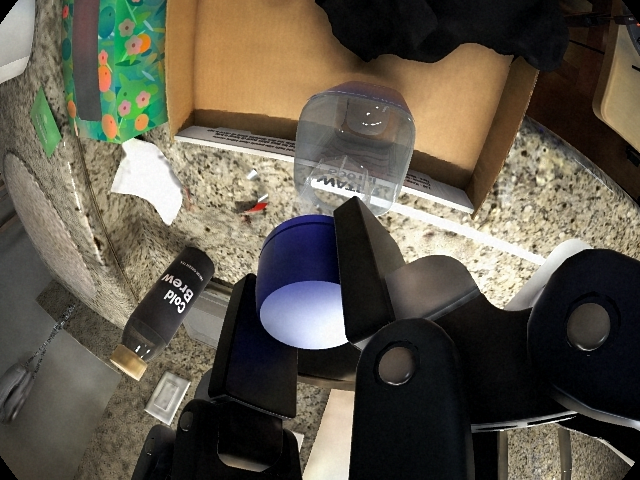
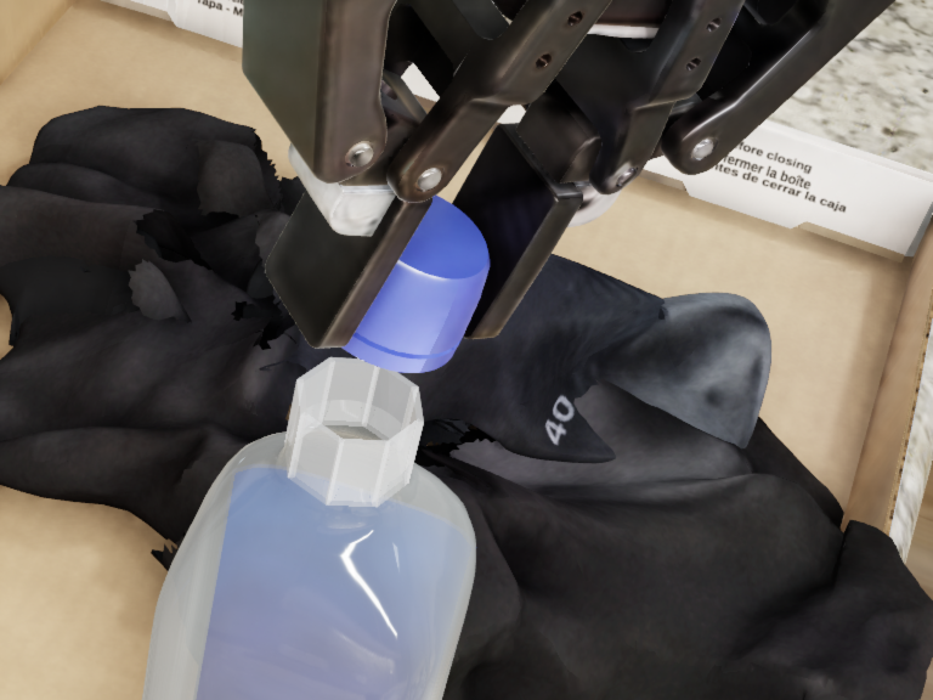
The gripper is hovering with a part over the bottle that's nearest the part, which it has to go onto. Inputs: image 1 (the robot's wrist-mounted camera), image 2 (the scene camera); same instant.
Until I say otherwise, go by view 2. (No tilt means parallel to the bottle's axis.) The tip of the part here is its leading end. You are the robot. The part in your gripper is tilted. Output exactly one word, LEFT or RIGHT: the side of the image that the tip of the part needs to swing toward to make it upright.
RIGHT

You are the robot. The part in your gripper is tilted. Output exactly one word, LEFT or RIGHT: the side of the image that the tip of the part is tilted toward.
LEFT

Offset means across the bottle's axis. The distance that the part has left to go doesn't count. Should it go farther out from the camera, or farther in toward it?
Farther out from the camera, 3.7 mm.

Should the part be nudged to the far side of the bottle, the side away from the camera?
Yes

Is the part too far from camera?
No

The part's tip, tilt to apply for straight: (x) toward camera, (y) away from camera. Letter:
y
